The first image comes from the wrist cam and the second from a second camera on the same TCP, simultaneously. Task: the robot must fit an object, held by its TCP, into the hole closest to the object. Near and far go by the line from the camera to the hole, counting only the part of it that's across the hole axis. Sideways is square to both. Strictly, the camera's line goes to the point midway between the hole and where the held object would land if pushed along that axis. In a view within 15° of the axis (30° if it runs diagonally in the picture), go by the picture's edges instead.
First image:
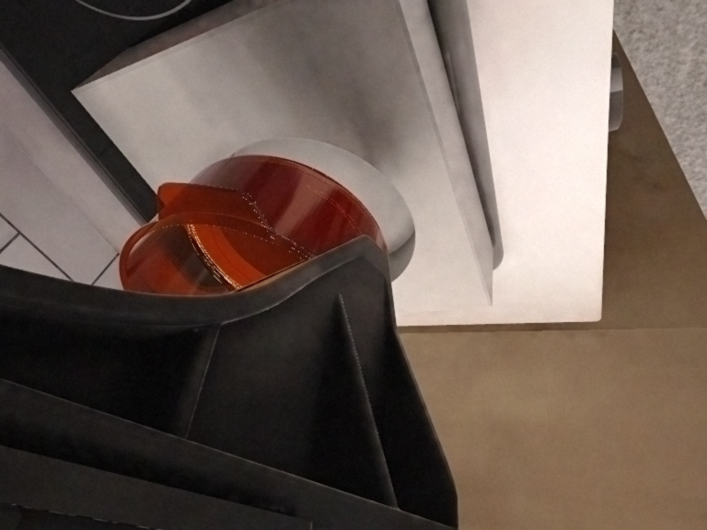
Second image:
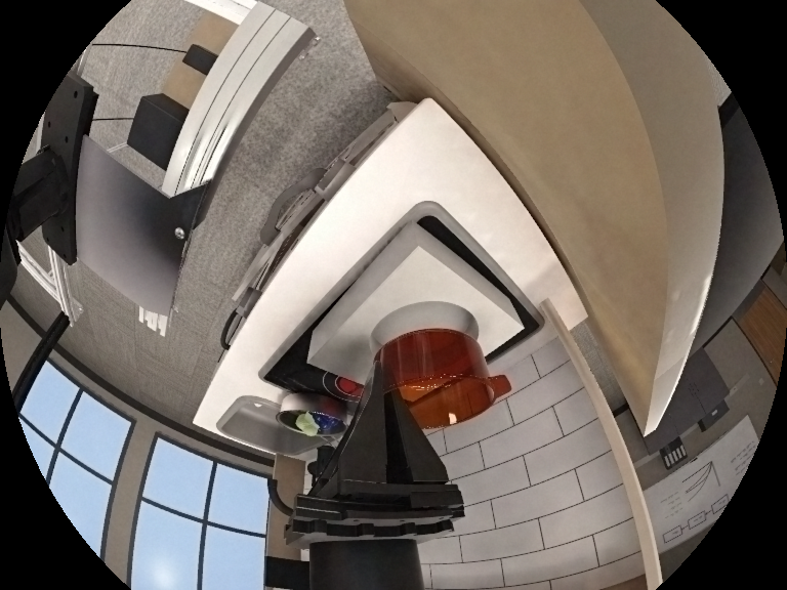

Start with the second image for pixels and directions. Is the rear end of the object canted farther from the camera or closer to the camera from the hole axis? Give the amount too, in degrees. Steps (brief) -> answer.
If it were straight, the object would be seen about 55° from end-on
It's seen about 57° from end-on
Its rear end leans 57 - 55 = 2° farther from the camera, so its leading end points closer to the camera
=> Farther, 2 degrees
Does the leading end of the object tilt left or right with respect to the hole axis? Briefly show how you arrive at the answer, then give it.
Leading end at [427, 361]
30 mm back along its center line: [432, 397]
If it were straight, that would be at [433, 396]
The difference has a component of 1.4 px left
At about 1.49 px/mm, that's 1.4 / 1.49 = 0.9 mm
Its rear end leans asin(0.9 / 30) = 2° that way, so its leading end points right
=> Right
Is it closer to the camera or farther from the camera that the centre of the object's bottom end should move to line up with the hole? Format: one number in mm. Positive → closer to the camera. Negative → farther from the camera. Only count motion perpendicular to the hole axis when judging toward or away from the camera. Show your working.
The second image: leading end at [427, 361], hole at [425, 342]
The first image: leading end at [286, 244], hole at [311, 229]
Let g be the gap along the axis, d the offset away from the second image's camera, and s the offset to the right in the second image
s ≈ -0.5 mm
In the second image it looks 13.8 mm out along the axis: 0.78 g + 0.63 d = 13.8
In the first image it looks -6.6 mm across the axis (right is positive): -1.0 d + 0.05 s = -6.6
Solving: g = 12.4 mm, d = 6.6 mm
=> +6.6
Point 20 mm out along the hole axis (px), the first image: [296, 266]
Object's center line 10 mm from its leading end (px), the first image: [277, 262]
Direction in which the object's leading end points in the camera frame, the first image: [0.24, -0.69, 0.69]
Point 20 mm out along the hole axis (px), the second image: [429, 364]
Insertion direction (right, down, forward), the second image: [-0.06, -0.64, 0.76]
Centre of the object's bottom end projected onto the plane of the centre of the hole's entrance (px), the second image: [425, 347]
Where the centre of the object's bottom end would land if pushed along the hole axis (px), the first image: [296, 223]
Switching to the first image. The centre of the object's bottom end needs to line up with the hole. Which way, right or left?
Right
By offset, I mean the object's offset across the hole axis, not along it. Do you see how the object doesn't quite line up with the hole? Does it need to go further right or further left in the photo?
It needs to go further right.
